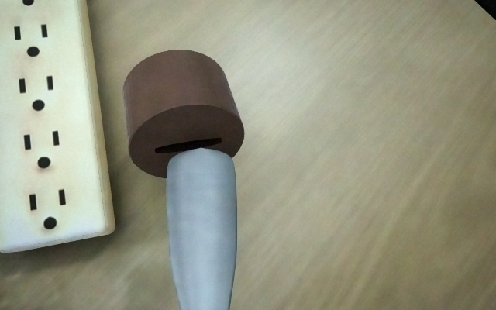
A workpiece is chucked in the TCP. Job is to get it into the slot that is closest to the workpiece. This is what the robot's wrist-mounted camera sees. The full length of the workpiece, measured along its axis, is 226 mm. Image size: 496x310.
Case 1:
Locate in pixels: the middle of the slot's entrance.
(189, 145)
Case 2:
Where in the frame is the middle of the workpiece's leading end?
(201, 149)
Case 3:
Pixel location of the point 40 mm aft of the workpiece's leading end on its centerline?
(202, 258)
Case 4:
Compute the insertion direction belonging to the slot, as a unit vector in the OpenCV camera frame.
[-0.26, -0.78, 0.57]
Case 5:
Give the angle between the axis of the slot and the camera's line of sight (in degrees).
51.3°
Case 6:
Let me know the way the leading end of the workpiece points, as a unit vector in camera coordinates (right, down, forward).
[-0.09, -0.79, 0.61]
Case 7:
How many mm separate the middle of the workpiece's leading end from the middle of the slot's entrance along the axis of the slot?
10.6 mm
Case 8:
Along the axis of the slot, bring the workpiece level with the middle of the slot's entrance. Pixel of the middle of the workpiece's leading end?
(195, 127)
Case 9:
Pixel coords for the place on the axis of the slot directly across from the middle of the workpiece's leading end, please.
(193, 167)
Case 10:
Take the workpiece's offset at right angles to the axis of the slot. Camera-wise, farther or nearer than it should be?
Nearer
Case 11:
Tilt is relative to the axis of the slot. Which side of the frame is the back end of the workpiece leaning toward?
Left
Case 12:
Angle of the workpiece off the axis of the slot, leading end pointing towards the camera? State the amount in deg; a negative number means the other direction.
-1.6
